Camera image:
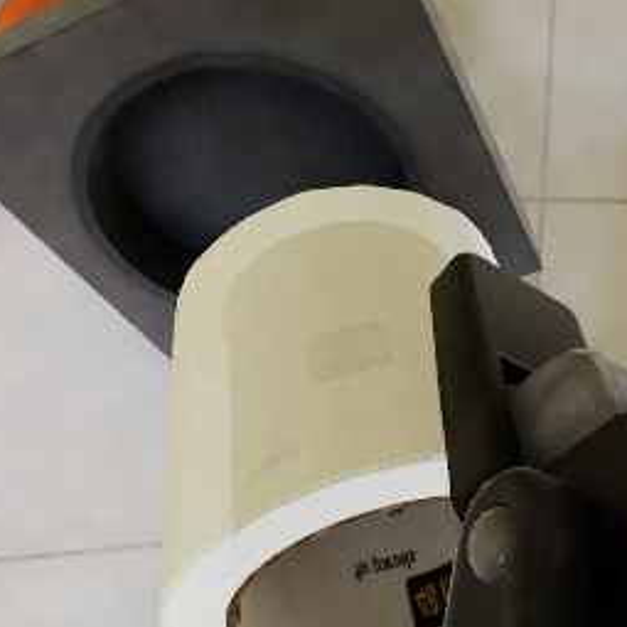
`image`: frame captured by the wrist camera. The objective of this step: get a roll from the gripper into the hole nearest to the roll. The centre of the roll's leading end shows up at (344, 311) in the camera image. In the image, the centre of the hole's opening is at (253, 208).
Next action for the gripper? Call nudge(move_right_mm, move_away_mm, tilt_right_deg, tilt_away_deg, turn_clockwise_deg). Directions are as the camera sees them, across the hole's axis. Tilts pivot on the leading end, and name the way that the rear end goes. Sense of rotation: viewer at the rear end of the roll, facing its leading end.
nudge(-18.6, -8.3, -10, 2, 0)

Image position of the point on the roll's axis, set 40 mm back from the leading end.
(387, 526)

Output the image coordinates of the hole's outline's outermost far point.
(247, 314)

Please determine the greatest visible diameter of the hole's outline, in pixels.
327 px

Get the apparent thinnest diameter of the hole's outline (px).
244 px

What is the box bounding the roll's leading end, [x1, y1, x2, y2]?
[174, 183, 496, 411]

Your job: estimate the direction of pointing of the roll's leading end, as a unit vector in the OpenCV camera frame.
[-0.23, -0.60, 0.76]

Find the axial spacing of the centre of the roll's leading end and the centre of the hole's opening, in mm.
17 mm

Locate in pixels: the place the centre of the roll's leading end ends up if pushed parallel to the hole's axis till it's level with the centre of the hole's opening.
(346, 249)
